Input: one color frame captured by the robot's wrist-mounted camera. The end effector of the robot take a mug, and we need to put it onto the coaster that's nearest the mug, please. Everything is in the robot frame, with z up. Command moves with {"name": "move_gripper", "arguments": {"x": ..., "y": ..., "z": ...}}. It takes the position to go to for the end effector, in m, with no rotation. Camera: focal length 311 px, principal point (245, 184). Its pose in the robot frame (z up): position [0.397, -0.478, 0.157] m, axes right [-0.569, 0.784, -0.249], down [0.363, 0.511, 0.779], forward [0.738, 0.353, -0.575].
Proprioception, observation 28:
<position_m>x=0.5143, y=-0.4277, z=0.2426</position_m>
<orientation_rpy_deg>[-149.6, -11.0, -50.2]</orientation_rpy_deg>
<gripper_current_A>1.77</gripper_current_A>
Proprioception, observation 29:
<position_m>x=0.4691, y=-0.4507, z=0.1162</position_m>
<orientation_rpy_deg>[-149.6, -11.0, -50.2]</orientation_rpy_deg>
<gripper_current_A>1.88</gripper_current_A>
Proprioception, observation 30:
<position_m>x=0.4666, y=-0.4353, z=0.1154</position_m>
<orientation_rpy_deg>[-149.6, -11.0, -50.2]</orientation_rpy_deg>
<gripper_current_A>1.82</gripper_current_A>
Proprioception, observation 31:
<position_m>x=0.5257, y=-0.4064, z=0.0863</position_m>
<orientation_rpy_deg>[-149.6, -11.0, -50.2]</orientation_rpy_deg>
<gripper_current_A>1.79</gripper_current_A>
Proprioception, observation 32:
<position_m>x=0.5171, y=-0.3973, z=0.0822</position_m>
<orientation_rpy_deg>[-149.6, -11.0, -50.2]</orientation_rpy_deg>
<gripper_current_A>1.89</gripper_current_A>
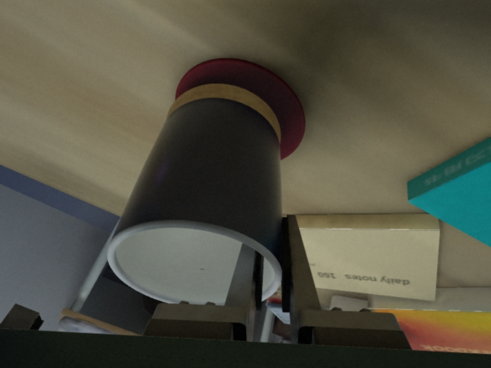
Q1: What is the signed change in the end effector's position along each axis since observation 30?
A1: x=0.0505, y=0.0380, z=-0.0332
